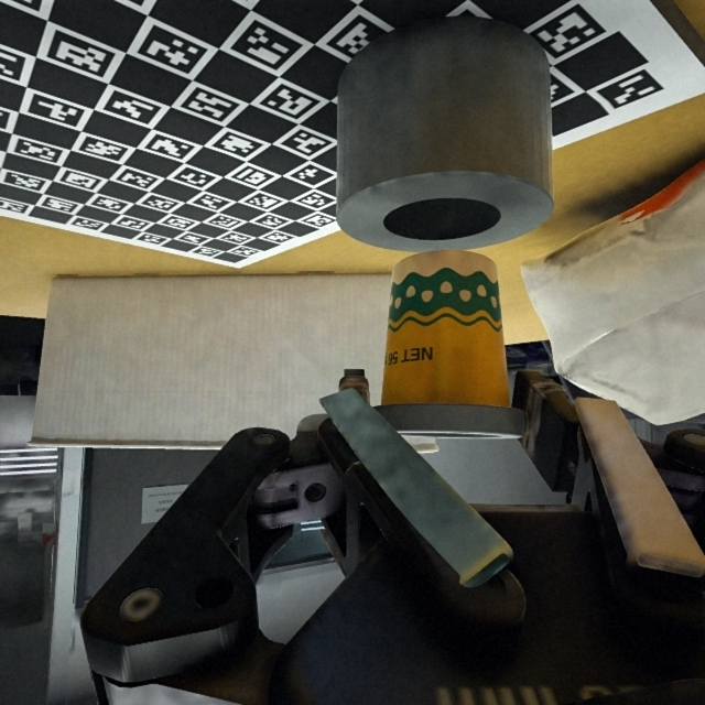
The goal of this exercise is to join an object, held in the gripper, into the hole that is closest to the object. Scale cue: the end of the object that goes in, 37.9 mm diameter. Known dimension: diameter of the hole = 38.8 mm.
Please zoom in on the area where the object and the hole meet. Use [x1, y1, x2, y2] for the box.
[230, 90, 650, 510]
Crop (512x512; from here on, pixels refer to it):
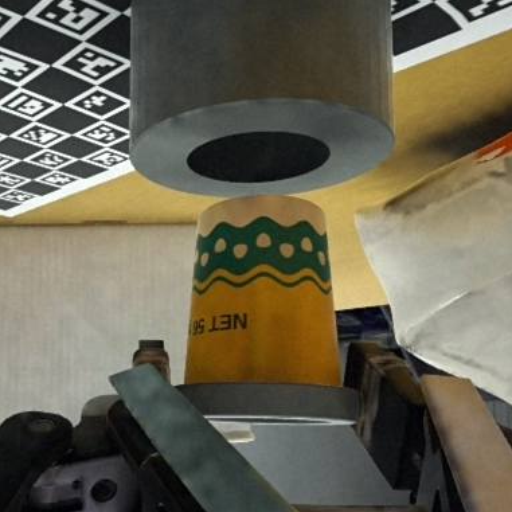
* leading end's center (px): (260, 218)
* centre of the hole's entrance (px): (257, 160)
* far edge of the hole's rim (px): (257, 182)
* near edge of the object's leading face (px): (260, 193)
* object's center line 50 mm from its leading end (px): (260, 396)
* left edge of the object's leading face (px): (197, 220)
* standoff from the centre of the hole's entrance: 0.0150 m
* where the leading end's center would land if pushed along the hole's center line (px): (259, 167)
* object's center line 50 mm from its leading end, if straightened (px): (262, 396)
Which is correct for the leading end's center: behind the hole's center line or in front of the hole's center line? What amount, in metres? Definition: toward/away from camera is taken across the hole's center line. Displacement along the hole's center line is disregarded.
behind, 0.0060 m
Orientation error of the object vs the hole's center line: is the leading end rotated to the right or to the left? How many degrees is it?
right, 0.3°
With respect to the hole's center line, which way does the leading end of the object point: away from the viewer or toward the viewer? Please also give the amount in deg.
away, 6.1°
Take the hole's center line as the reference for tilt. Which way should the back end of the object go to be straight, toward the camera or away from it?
Away from the camera, by 6.1°.
